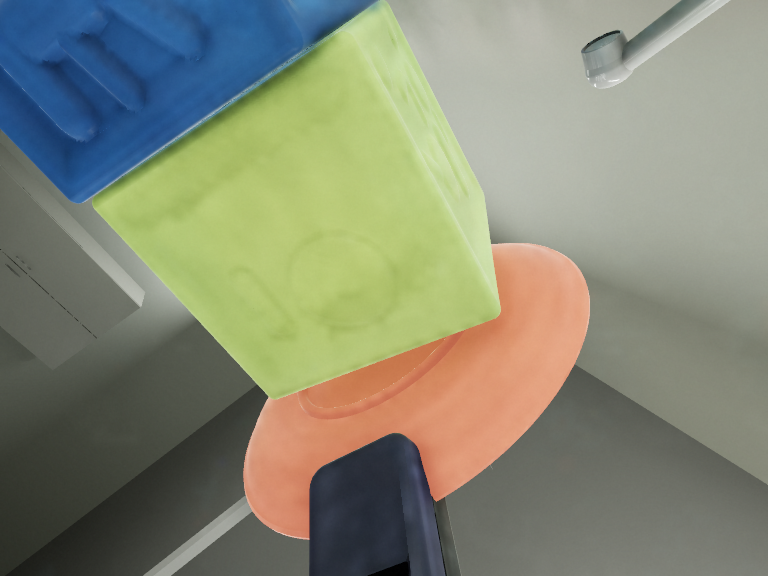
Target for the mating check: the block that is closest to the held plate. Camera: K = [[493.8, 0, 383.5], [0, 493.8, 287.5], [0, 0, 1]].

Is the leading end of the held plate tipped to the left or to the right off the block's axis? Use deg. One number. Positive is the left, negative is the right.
0.9

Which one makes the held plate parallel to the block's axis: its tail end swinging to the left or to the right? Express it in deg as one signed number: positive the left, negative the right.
0.9

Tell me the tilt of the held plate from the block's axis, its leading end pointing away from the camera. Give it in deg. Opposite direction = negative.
6.7

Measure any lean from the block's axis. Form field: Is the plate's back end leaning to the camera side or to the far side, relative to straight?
The back end leans 6.7° to the camera side.

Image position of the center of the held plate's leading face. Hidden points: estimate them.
[380, 333]

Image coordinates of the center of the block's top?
[389, 290]

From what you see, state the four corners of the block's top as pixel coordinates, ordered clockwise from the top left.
[321, 273], [485, 197], [506, 319], [271, 405]

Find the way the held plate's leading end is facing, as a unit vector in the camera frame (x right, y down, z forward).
[-0.54, -0.77, -0.34]

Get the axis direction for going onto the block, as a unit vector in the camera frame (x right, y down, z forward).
[-0.50, -0.74, -0.44]

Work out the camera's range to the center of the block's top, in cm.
11.9 cm

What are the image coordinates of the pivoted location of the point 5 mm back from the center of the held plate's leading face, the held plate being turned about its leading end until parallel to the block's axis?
[390, 347]

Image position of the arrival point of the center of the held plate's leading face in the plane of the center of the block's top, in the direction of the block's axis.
[360, 305]
